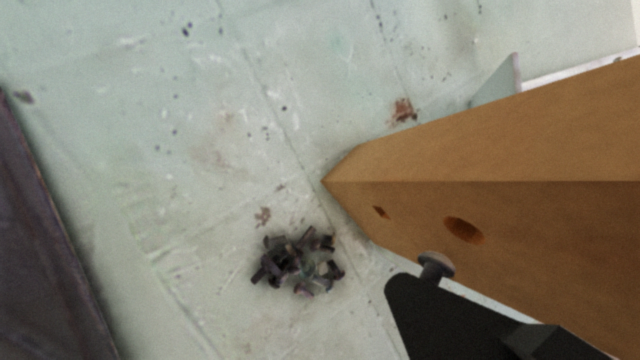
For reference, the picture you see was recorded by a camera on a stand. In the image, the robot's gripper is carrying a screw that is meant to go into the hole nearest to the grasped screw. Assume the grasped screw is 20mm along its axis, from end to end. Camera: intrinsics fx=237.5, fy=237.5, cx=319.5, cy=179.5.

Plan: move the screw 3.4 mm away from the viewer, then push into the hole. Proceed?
No. Swing the screw's tail end 10° to the left and 8° away from the viewer, pivoting on its leading end. Then make that move, and slide it straight in.
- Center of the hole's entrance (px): [462, 230]
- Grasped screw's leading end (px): [438, 258]
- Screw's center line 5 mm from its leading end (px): [431, 274]
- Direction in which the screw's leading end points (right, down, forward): [0.60, -0.67, 0.43]
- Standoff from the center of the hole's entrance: 12.2 mm
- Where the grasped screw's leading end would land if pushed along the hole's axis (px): [464, 225]
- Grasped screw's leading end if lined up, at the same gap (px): [438, 262]
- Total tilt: 13°
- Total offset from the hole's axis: 3.5 mm
